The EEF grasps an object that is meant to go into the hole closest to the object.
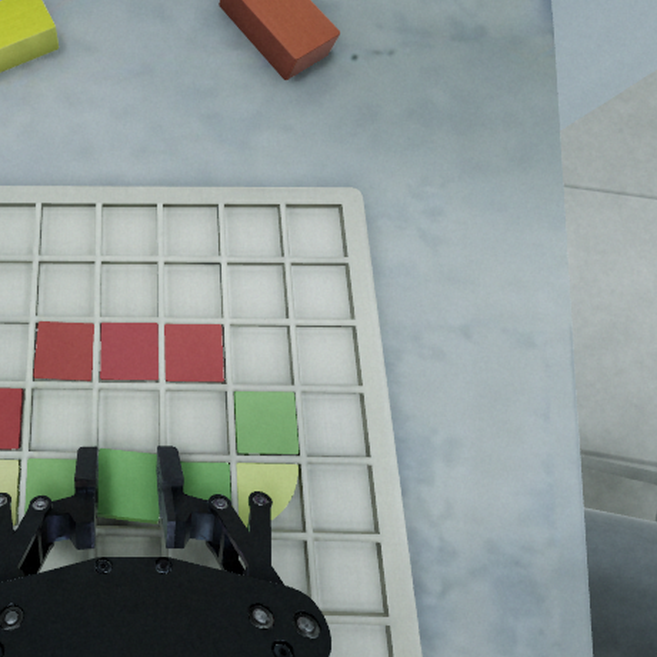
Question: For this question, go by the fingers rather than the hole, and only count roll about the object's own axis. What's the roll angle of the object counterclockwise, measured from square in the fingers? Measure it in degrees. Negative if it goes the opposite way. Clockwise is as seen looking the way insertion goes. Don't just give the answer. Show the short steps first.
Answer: Across its leading end, its midline runs from [95, 482] to [159, 489]
Square in the fingers, that would run from [94, 486] to [159, 485]
So it's rolled about 7° clockwise
Answer: -7
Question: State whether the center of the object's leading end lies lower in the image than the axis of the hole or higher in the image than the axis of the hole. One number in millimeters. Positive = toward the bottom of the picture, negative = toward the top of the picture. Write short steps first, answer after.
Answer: Leading end at [127, 485], hole at [128, 493]
Gap along the axis ≈ 9.2 mm
Pushed straight in, it lands at [127, 482]
Its miss has a component of 11.7 px toward the top of the picture
Scale that way ≈ 2.56 px/mm
Offset = 11.7 / 2.56 = 4.6 mm
Answer: -4.6
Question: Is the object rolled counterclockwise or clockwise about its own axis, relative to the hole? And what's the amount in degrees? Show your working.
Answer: Across its leading end, its midline runs from [95, 482] to [159, 489]
Matched to the hole, that would run from [95, 485] to [159, 486]
So it's rolled about 5° clockwise
Answer: clockwise, 5°
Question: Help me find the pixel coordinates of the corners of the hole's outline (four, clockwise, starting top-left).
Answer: [97, 459], [160, 460], [161, 529], [95, 528]
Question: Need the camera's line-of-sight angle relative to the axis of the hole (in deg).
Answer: 10°
